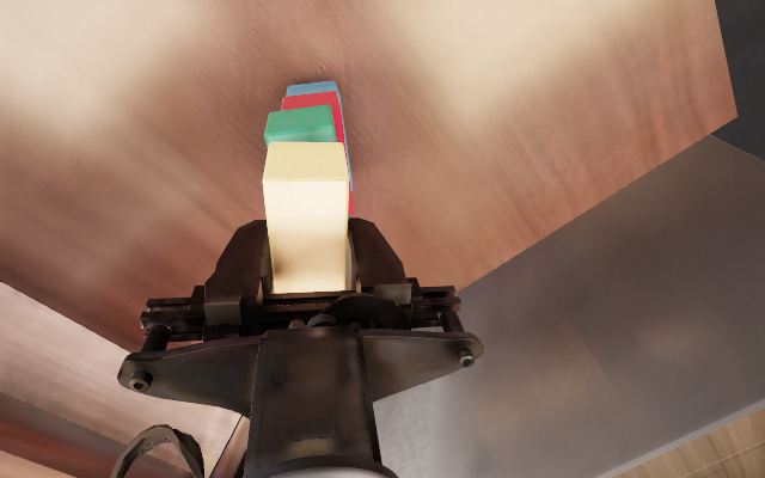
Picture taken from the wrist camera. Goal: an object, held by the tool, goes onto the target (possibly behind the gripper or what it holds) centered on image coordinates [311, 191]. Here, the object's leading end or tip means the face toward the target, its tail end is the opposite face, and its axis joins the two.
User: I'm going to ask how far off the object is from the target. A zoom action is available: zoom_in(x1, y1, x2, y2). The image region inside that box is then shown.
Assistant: zoom_in(170, 90, 430, 350)
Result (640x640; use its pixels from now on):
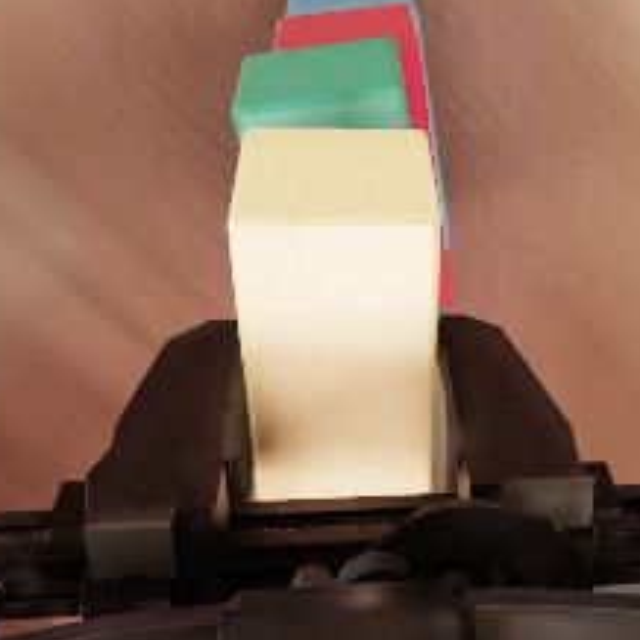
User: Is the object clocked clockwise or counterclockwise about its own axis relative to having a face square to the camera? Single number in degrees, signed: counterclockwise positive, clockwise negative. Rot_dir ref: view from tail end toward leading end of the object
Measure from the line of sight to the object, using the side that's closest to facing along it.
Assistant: -0.3
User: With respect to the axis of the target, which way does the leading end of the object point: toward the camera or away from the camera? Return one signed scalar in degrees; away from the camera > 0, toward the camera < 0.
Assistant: -3.7
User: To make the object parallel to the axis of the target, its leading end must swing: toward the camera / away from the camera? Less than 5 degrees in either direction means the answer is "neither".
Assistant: neither
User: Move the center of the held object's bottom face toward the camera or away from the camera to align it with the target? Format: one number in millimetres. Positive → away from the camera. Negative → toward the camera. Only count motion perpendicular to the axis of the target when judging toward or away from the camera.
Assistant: 0.6
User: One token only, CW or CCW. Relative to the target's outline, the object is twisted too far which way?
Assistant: CW
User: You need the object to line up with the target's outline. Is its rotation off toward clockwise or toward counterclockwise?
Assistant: It's off toward clockwise.
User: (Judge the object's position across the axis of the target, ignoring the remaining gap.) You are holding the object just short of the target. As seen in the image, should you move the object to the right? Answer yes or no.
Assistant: Yes
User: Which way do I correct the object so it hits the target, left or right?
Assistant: right
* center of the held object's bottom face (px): (340, 289)
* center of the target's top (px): (349, 250)
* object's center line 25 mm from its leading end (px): (343, 379)
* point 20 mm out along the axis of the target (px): (351, 306)
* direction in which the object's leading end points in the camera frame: [-0.15, -0.61, 0.78]
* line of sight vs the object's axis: 33.8 degrees
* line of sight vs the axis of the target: 28.1 degrees
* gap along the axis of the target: 15.3 mm
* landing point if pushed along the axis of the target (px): (339, 247)
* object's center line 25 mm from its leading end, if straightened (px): (342, 370)
